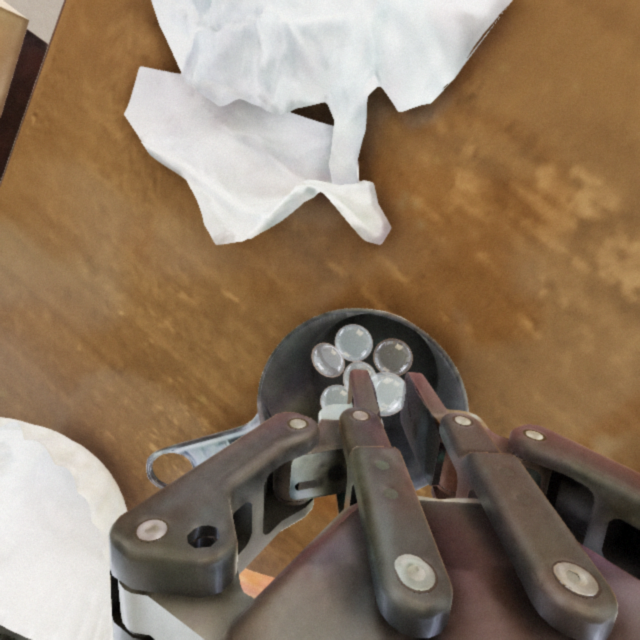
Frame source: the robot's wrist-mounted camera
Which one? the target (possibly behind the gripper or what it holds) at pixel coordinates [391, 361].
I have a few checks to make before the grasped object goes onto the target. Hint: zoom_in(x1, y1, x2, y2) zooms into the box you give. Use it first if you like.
zoom_in(340, 340, 440, 440)
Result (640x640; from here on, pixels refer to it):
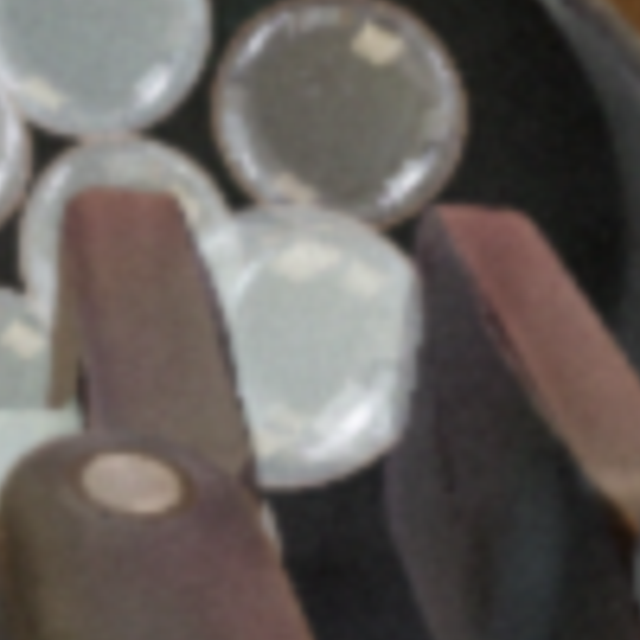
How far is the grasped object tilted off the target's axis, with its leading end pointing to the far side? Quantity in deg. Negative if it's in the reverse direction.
-2.9
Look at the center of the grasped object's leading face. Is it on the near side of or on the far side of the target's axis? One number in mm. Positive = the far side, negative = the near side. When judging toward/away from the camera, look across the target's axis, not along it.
0.2
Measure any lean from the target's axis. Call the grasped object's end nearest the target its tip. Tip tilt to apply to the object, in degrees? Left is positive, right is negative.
-17.2°
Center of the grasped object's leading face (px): (273, 318)
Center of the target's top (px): (328, 138)
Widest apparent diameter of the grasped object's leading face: 285 px
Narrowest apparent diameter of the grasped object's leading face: 243 px
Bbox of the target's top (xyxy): [251, 66, 405, 209]
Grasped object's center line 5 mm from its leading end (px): (284, 361)
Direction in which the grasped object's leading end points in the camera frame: [0.00, -0.37, 0.93]
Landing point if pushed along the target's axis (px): (331, 141)
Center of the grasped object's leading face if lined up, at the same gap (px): (270, 315)
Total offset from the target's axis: 0.3 mm
